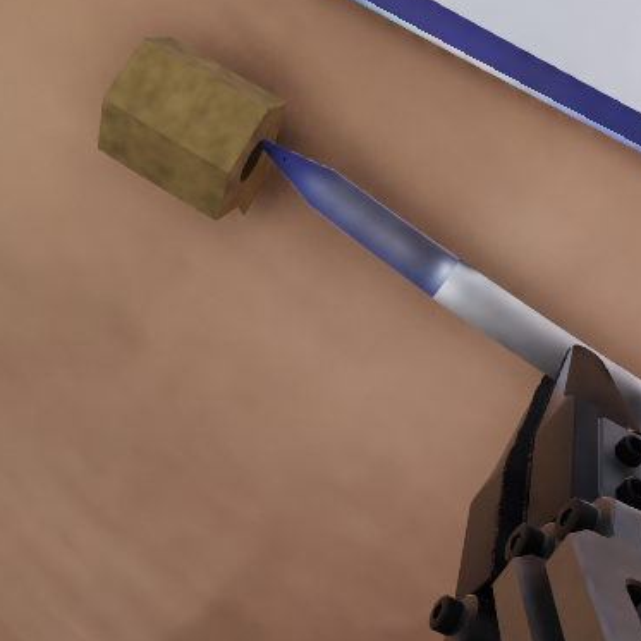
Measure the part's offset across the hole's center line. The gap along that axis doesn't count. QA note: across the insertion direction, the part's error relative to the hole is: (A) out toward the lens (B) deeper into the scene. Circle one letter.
A
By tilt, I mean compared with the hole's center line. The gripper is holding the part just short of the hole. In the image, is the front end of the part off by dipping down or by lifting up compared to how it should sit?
up
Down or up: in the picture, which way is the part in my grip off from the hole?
up
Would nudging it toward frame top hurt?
Yes
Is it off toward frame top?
Yes
